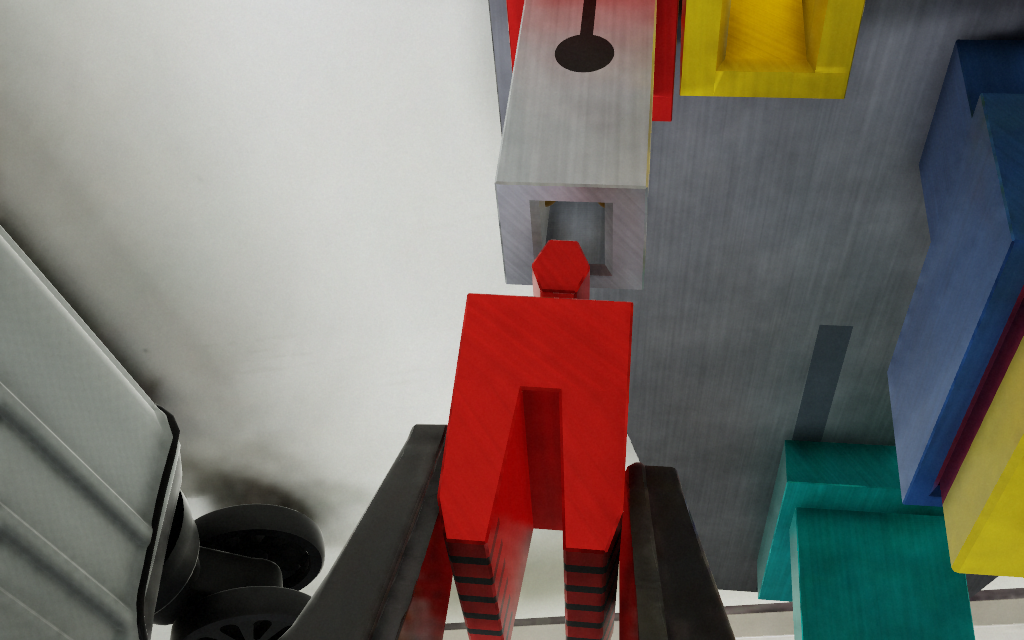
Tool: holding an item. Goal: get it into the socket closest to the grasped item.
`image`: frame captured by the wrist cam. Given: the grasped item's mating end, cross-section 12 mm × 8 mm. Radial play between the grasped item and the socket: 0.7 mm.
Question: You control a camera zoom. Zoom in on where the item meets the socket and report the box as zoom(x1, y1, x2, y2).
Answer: zoom(300, 80, 770, 550)
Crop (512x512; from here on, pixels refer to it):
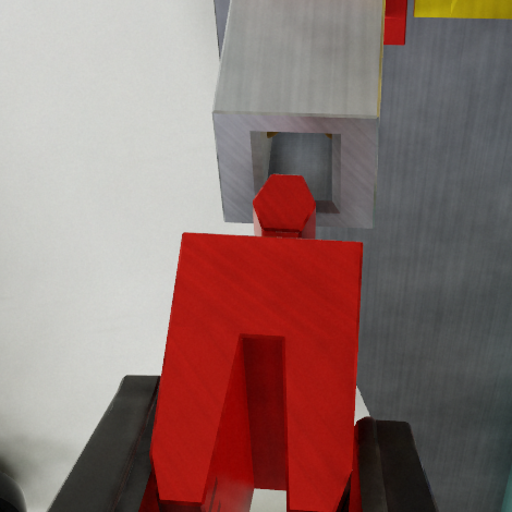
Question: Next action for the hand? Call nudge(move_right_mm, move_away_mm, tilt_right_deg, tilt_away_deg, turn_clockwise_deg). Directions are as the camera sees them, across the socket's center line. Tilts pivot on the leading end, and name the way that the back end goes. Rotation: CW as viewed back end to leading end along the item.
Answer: nudge(0.8, -2.4, -1, -4, -1)
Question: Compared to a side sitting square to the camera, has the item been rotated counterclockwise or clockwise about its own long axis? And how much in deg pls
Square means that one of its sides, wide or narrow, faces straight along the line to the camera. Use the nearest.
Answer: counterclockwise, 4°
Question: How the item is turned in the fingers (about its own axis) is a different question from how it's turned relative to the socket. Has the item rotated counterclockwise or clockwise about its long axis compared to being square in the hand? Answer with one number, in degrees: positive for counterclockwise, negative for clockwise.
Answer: 2
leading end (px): (287, 201)
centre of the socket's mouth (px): (296, 173)
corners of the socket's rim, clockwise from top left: (254, 134), (336, 136), (336, 210), (259, 207)
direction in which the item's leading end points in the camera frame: [0.10, -0.83, 0.55]
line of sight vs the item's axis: 54°
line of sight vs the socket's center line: 48°
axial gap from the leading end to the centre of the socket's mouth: 2.8 mm
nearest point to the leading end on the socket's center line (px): (294, 189)
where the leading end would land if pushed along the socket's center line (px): (289, 185)
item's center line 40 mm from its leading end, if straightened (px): (258, 470)
